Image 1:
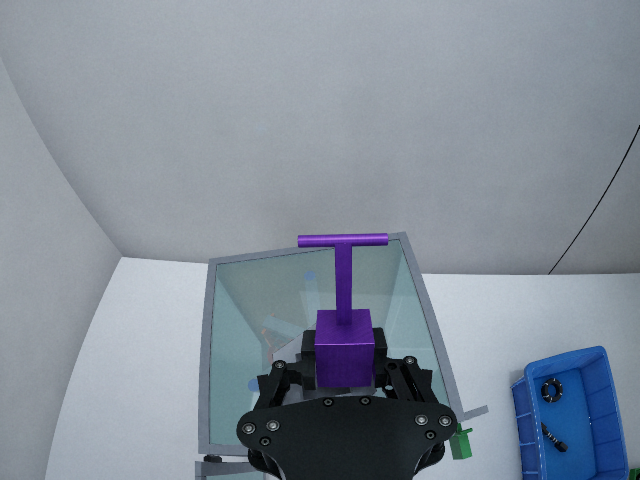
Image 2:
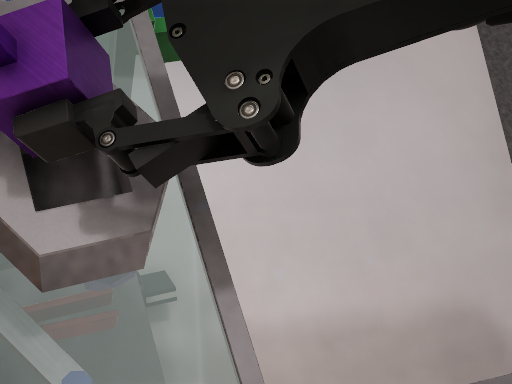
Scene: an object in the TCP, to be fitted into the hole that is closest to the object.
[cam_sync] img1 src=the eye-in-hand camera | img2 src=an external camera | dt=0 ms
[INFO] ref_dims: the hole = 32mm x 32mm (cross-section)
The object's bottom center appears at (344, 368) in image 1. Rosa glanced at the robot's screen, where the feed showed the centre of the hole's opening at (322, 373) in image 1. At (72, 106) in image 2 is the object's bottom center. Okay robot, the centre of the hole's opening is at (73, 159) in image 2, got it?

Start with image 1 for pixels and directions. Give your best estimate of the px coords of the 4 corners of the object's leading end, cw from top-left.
(320, 352), (367, 351), (371, 386), (317, 387)
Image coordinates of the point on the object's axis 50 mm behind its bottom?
(343, 300)
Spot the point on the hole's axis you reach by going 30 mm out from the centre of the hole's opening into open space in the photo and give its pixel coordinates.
(318, 359)
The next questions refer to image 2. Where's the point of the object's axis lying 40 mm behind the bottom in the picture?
(6, 39)
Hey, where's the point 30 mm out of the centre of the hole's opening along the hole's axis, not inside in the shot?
(73, 111)
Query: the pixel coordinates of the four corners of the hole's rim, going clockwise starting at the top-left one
(14, 127), (108, 111), (132, 191), (35, 211)
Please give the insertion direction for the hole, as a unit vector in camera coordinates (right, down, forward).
[-0.20, 0.45, 0.87]
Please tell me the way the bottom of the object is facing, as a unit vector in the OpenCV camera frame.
[0.27, 0.39, 0.88]
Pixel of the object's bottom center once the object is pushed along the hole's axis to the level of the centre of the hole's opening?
(71, 124)
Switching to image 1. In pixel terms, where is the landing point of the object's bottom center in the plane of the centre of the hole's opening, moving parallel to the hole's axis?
(344, 373)
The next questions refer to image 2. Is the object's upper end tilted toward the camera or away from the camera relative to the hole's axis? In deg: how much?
toward, 1°
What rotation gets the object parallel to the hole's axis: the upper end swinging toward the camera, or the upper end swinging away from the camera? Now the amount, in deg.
away, 1°
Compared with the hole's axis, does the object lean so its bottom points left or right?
right
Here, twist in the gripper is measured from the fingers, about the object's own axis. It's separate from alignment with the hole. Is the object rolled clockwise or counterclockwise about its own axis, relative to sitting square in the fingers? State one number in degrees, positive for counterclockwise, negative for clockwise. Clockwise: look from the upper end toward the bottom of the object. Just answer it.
-1
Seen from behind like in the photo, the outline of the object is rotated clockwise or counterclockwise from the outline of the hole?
clockwise
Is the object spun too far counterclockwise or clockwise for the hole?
Clockwise
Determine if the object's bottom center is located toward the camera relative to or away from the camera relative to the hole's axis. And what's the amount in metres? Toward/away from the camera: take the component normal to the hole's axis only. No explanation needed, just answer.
away, 0.014 m
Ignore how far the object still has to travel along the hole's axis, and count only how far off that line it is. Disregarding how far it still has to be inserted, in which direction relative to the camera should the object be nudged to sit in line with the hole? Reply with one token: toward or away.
toward
